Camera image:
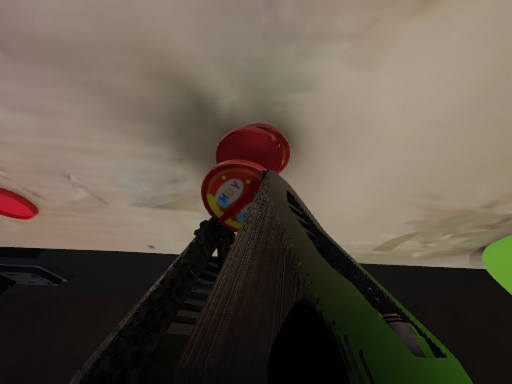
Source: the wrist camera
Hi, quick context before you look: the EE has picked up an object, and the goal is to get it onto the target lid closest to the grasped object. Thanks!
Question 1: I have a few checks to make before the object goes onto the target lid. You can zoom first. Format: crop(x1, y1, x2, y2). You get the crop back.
crop(180, 140, 360, 320)
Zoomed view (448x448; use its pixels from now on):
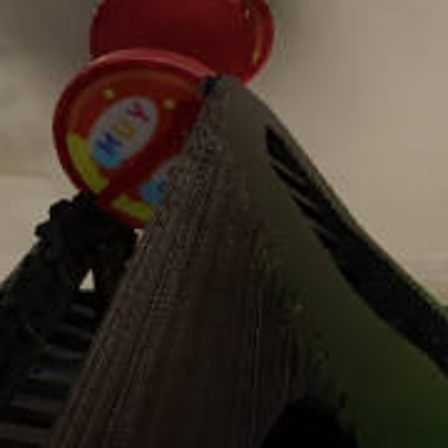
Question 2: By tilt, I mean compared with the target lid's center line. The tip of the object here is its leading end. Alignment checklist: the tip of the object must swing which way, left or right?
left
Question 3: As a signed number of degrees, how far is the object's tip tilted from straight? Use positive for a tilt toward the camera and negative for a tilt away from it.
-11°
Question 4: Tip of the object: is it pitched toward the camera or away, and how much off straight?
Away, 11°
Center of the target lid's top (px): x=172, y=53
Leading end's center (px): x=156, y=147
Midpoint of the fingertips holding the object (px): x=163, y=153
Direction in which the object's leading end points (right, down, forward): [0.21, -0.51, 0.83]
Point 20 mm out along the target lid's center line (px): x=169, y=95
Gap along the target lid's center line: 37.4 mm
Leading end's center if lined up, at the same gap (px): x=165, y=141
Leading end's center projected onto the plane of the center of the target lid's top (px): x=165, y=58
